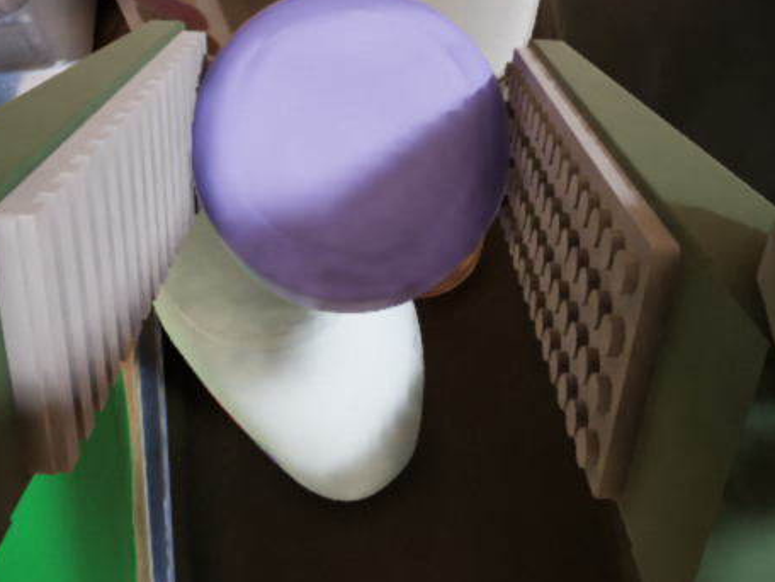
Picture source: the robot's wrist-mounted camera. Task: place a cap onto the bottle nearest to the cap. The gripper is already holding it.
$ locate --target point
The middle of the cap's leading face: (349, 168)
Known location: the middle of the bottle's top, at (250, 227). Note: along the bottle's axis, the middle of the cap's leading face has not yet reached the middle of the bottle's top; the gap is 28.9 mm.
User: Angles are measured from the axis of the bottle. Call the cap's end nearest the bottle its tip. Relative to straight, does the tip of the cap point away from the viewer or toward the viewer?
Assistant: away
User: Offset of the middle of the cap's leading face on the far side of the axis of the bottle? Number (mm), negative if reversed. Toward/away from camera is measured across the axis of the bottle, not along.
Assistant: -9
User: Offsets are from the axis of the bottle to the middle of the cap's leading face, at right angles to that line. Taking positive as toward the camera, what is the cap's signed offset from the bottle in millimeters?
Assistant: +9 mm
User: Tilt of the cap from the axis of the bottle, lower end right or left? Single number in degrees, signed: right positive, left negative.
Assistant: -1
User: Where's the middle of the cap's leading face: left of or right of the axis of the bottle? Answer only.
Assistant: right
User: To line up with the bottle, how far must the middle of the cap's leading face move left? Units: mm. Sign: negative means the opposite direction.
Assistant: 18
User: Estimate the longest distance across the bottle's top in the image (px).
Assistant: 213 px
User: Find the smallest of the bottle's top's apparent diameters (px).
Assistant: 192 px
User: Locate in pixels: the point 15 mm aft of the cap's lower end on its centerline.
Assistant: (351, 136)
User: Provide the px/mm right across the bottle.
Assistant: 5.6
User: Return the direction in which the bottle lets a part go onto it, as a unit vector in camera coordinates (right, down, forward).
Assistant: [0.04, 0.30, 0.95]
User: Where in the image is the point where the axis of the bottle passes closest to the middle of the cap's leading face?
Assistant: (218, 148)
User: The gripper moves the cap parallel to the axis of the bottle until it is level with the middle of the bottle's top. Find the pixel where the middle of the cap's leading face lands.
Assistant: (358, 244)
